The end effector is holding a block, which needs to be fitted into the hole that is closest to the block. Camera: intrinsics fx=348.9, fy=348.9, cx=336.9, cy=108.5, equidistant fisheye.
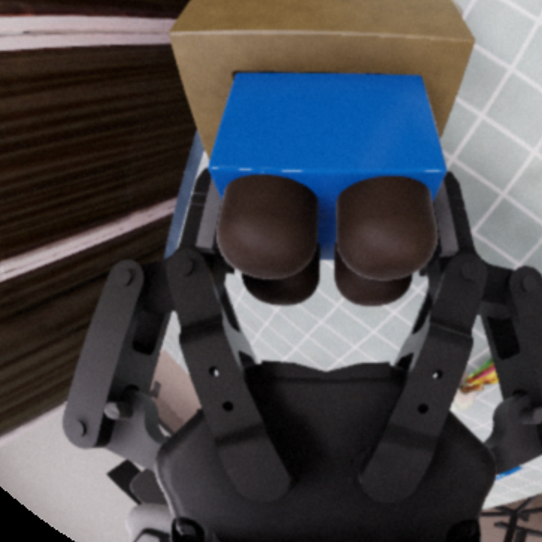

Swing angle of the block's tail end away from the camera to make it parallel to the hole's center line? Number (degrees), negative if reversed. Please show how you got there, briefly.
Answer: If it were straight, the block would be seen about 48° from end-on
It's seen about 49° from end-on
Its tail end leans 49 - 48 = 1° away from the camera, so its leading end points toward the camera
=> -1

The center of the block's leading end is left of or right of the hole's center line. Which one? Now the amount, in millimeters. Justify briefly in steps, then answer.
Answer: Leading end at (328, 136), hole at (321, 134)
Gap along the axis ≈ 4.5 mm
Pushed straight in, it lands at (328, 127)
Its miss has a component of 6.9 px right
Scale that way ≈ 2.54 px/mm
Offset = 6.9 / 2.54 = 2.7 mm
=> right, 2.7 mm

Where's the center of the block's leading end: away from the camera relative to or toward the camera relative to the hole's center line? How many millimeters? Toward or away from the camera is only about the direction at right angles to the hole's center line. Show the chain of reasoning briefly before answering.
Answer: Leading end at (328, 136), hole at (321, 134)
Gap along the axis ≈ 4.5 mm
Pushed straight in, it lands at (328, 127)
Its miss has a component of 7.1 px toward the camera
Scale that way ≈ 1.71 px/mm
Offset = 7.1 / 1.71 = 4.2 mm
=> toward, 4.2 mm

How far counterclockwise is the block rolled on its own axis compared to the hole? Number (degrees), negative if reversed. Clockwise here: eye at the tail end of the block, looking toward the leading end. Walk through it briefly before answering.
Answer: Across its leading end, its midline runs from (248, 134) to (407, 136)
Matched to the hole, that would run from (248, 133) to (407, 137)
So it's rolled about 1° counterclockwise
=> 1
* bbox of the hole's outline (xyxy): [231, 70, 414, 180]
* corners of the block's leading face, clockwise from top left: (234, 72), (423, 74), (395, 181), (260, 179)
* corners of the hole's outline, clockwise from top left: (231, 70), (414, 75), (387, 180), (253, 177)
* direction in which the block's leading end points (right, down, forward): [-0.01, -0.70, 0.71]
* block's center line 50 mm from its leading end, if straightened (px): (328, 261)
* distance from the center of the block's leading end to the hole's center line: 5.0 mm
